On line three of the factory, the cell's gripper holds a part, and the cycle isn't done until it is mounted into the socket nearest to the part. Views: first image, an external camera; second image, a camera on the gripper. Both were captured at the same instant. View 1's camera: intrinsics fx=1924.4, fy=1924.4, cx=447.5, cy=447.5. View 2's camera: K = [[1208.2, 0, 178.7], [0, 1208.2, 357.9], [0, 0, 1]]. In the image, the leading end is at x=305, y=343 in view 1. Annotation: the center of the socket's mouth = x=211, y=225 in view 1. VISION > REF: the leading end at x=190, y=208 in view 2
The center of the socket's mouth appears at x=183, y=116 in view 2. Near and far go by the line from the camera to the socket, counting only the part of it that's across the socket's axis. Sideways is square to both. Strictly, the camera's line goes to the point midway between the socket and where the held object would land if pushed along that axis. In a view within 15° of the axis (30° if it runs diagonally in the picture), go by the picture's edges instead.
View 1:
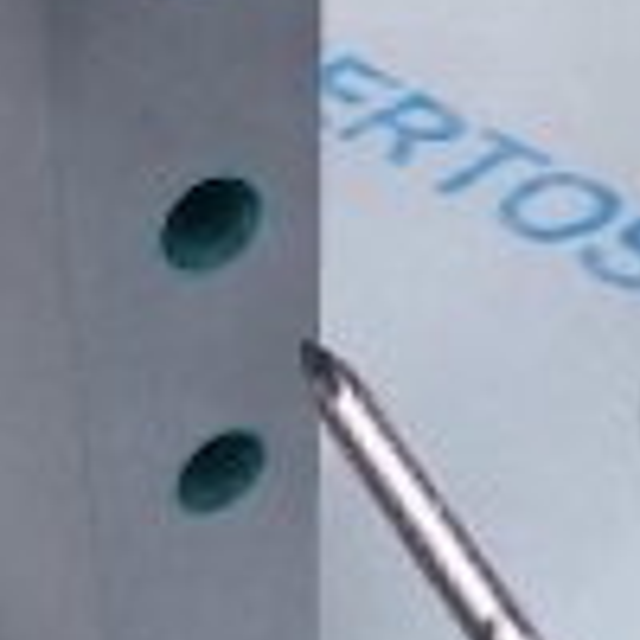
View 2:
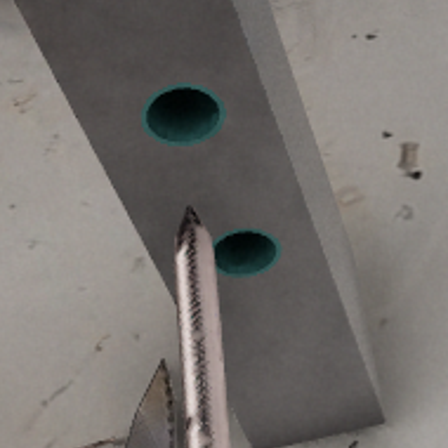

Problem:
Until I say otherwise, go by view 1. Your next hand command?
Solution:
Tilt the part's tail end 10° toward the top of the picture and 8° to the near side, pivoting on its leading end. Move the part 0.0016 m toward the top of the picture. Then guide it straight in.
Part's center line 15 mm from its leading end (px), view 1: x=411, y=497
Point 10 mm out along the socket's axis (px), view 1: x=284, y=292
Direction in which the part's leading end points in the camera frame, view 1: [-0.52, -0.73, 0.45]
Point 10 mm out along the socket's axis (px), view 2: x=187, y=172
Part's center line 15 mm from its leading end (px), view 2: x=198, y=324
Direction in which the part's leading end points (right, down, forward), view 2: [-0.05, -0.90, 0.43]
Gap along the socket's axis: 0.0136 m
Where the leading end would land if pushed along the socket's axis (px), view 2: x=184, y=129
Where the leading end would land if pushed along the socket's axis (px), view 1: x=206, y=249
